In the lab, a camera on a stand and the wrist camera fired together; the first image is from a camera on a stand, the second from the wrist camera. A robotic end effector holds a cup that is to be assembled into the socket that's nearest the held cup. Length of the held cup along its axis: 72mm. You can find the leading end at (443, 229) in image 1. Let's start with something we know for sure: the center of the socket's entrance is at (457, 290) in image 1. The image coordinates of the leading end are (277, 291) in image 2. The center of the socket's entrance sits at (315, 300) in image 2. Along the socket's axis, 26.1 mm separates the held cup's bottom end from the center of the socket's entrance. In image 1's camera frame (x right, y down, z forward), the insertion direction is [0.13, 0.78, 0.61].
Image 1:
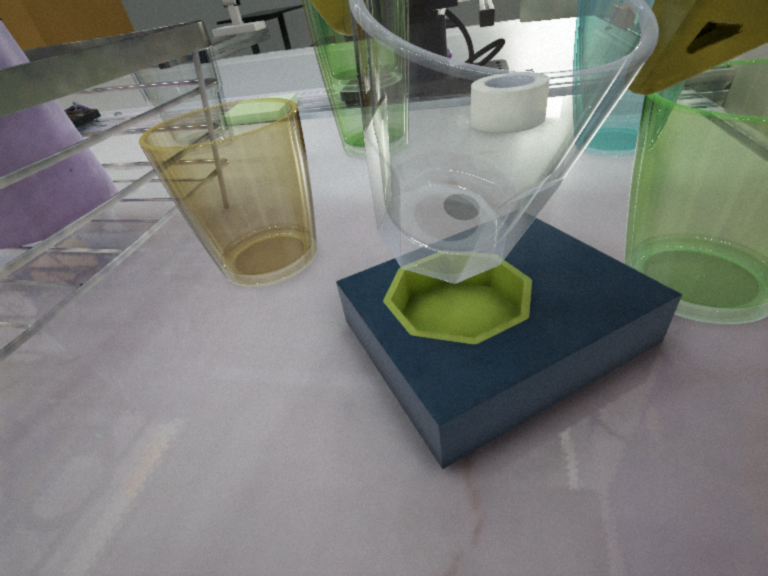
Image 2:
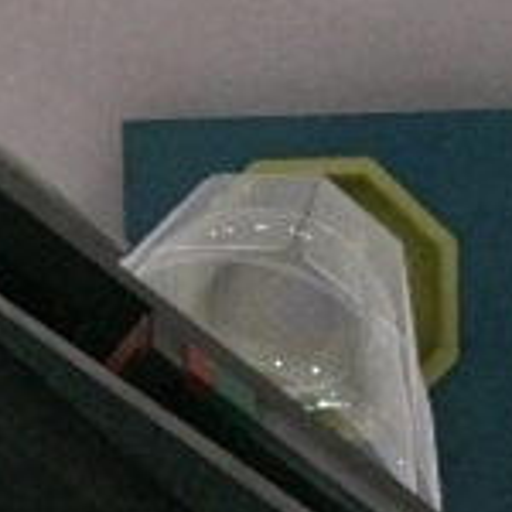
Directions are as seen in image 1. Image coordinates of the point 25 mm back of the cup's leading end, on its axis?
(457, 174)
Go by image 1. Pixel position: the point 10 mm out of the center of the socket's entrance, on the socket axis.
(456, 269)
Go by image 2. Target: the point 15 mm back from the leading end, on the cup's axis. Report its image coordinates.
(262, 332)
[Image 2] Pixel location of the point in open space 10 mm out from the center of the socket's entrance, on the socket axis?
(306, 306)
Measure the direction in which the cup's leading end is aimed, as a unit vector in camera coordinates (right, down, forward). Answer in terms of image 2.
[0.15, -0.43, 0.89]
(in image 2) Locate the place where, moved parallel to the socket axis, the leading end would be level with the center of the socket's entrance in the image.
(303, 277)
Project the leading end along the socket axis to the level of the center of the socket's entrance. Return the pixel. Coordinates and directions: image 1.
(446, 286)
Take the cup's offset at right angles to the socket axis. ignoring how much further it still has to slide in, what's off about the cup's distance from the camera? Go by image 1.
it's too far
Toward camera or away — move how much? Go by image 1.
3 mm toward the camera.
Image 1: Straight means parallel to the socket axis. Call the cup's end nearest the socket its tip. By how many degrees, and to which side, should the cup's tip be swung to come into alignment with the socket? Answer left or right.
12 degrees, right
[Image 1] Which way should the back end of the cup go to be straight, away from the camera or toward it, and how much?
Away from the camera, 17 degrees.
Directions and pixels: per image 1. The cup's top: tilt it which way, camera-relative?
Away from the camera.
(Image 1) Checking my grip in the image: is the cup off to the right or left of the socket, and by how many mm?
Left, 4 mm
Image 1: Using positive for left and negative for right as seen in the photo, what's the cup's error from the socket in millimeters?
+4 mm
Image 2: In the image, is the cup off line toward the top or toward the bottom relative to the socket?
Toward the top
